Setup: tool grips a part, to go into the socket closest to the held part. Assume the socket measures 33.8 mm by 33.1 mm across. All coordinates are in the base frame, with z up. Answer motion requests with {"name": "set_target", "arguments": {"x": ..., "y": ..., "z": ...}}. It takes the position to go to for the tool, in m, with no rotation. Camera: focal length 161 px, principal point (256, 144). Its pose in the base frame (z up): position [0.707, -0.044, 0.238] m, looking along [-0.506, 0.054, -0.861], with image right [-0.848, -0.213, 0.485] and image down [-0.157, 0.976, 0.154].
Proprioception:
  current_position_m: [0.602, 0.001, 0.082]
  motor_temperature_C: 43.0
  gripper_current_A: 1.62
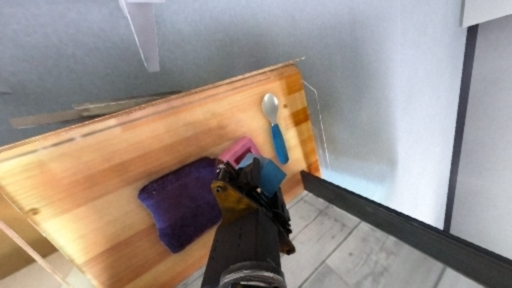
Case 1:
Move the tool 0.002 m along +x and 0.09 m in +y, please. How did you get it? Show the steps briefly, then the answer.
Now at [0.602, 0.001, 0.082]
Move by [0.002, 0.090, 0.000]
x: 0.602 + 0.002 = 0.604
y: 0.001 + 0.090 = 0.091
z: 0.082 + 0.000 = 0.082
Final answer: {"name": "set_target", "arguments": {"x": 0.604, "y": 0.091, "z": 0.082}}
